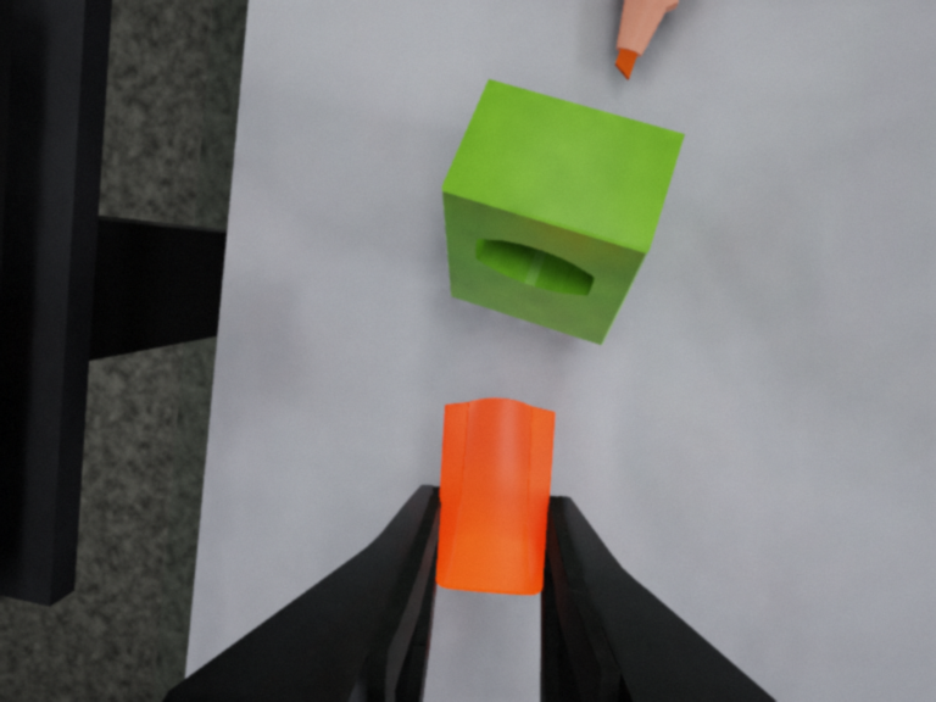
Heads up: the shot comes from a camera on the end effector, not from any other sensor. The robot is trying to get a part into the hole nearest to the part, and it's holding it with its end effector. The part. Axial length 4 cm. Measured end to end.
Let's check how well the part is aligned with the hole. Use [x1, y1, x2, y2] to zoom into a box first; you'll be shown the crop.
[200, 142, 760, 702]
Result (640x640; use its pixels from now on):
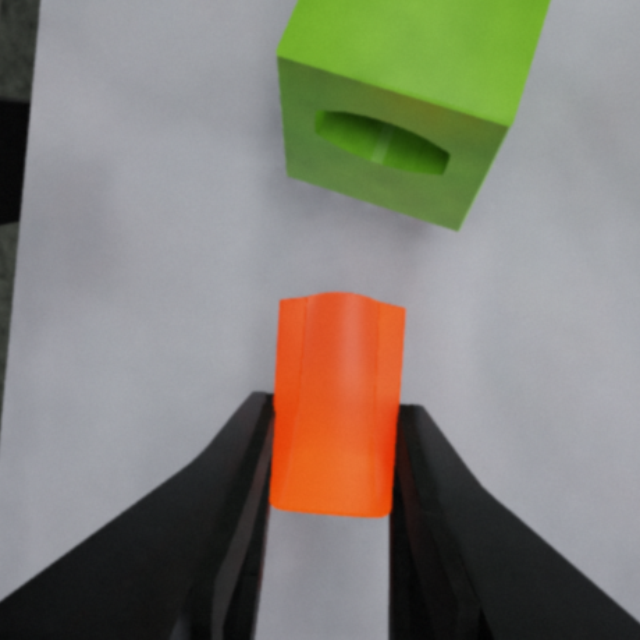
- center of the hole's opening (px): [380, 143]
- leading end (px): [343, 292]
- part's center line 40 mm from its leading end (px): [329, 504]
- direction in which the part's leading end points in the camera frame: [0.07, -1.00, 0.07]
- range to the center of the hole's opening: 14.6 cm
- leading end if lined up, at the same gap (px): [335, 266]
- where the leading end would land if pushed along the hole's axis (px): [384, 178]

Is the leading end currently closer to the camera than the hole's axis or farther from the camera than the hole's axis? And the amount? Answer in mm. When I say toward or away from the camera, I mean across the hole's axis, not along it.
farther, 14.2 mm

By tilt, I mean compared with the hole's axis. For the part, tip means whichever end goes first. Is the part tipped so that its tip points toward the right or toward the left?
Its tip points toward the left.

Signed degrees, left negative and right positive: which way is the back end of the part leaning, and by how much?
+16°

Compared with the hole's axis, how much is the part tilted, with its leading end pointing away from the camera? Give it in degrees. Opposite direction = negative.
-15

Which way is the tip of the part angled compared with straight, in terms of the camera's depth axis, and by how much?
Toward the camera, 15°

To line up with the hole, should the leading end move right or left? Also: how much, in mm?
left, 3.0 mm
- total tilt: 22°
